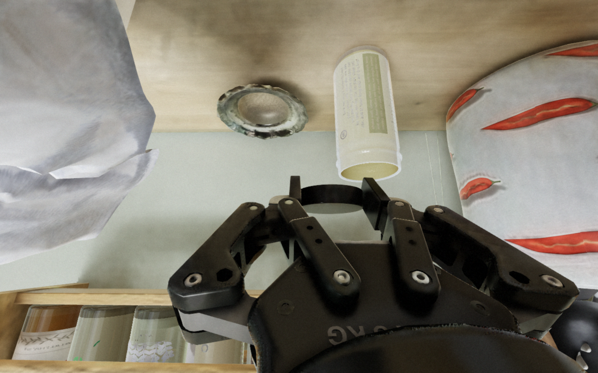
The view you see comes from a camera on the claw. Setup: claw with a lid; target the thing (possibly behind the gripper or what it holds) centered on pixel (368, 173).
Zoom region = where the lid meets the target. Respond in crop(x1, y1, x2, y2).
crop(250, 60, 480, 290)
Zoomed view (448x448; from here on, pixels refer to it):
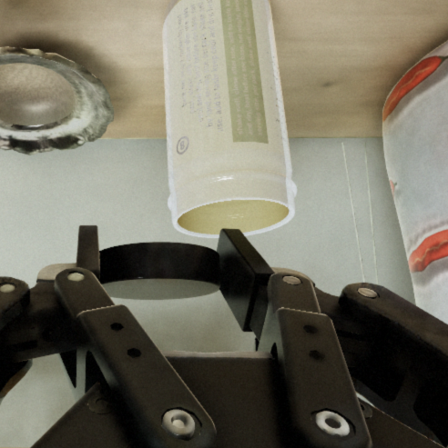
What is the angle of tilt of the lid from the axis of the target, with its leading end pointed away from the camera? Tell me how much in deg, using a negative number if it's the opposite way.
-1
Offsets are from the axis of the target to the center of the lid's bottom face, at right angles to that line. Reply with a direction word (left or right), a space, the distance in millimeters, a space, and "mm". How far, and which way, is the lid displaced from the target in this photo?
left 30.5 mm
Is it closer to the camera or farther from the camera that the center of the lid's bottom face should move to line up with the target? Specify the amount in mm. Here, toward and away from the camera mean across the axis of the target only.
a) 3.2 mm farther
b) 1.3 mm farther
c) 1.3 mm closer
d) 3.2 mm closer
d
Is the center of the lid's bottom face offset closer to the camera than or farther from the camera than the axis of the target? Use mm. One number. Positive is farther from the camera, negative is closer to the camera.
3.2
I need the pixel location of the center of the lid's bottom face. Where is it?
[154, 259]
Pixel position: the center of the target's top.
[231, 220]
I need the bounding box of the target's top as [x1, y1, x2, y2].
[171, 197, 296, 238]
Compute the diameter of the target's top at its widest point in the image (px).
125 px
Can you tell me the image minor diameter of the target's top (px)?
39 px
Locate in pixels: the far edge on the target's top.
[228, 238]
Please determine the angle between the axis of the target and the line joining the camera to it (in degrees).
71°
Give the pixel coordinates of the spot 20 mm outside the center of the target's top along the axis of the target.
[235, 270]
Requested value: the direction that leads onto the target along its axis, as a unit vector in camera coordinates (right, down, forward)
[0.01, -0.96, 0.29]
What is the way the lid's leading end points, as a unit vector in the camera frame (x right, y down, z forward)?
[0.01, -0.96, 0.27]
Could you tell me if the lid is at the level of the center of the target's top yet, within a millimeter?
No
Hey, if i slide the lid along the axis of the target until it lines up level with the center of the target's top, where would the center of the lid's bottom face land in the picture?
[153, 228]
